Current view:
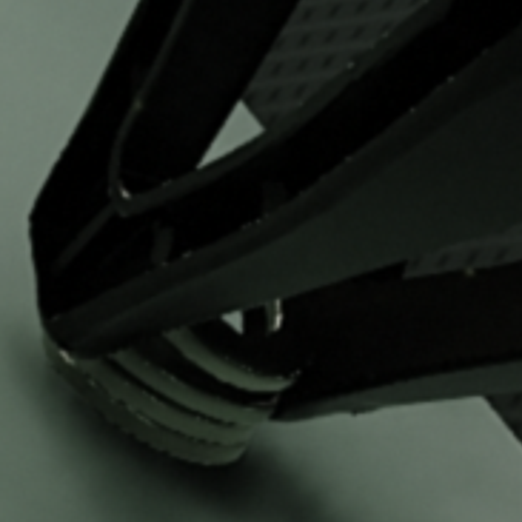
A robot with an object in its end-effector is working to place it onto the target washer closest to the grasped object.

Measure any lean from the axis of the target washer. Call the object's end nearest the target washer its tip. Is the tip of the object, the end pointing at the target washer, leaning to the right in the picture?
No
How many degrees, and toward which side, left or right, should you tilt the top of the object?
12 degrees, left
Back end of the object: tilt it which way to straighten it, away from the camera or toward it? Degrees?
Away from the camera, 16°
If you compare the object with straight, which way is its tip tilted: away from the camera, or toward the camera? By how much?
Away from the camera, 16 degrees
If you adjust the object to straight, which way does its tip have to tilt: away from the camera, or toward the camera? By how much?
Toward the camera, 16 degrees
